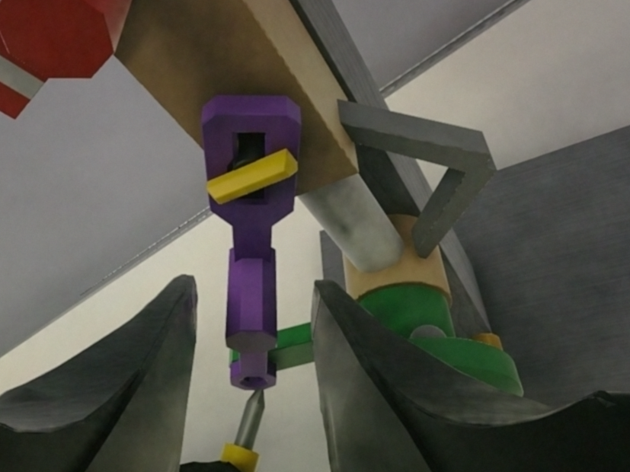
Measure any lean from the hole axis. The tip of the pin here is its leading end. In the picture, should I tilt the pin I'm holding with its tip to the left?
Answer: Yes

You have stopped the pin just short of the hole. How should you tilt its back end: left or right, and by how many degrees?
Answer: Right, 17°

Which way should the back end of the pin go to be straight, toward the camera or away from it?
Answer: Toward the camera, by 12°.

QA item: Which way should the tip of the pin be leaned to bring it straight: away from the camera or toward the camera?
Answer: The tip should be leaned 12° away from the camera.

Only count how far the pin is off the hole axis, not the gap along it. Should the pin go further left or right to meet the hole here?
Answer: left
